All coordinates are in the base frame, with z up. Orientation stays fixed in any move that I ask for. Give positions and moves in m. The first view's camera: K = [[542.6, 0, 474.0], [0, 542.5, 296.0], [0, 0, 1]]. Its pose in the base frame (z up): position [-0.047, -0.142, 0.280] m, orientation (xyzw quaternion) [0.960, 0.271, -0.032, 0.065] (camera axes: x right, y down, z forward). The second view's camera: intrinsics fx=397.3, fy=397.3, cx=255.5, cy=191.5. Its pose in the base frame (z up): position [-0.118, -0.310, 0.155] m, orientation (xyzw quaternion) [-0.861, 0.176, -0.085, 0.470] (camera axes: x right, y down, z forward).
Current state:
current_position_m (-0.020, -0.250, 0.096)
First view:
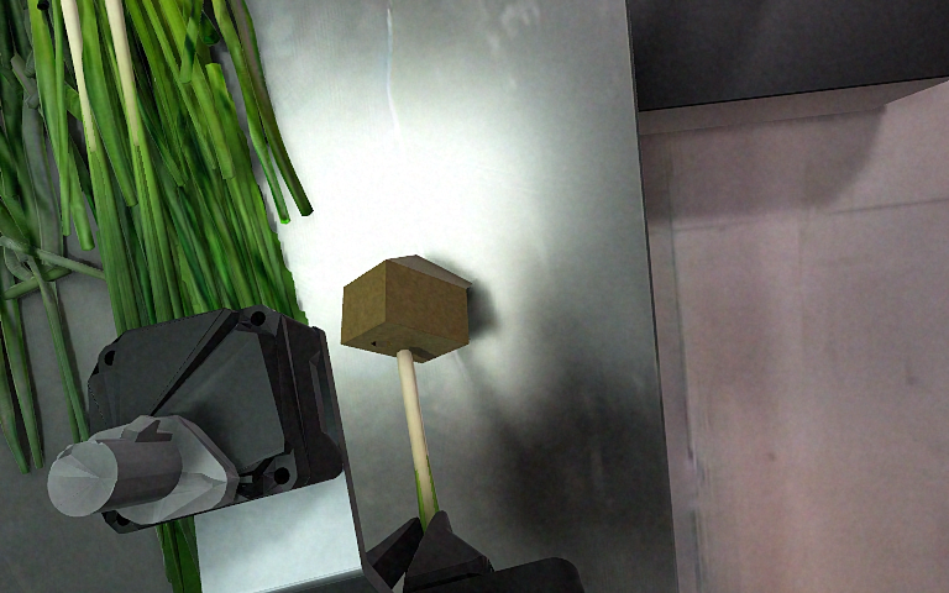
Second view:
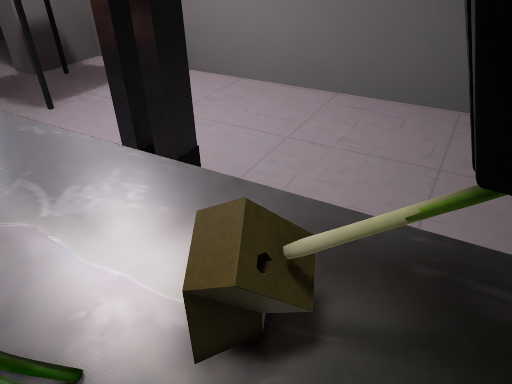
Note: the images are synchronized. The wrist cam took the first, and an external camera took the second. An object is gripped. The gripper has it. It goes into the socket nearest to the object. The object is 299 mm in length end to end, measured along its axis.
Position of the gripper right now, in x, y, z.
(-0.020, -0.250, 0.096)
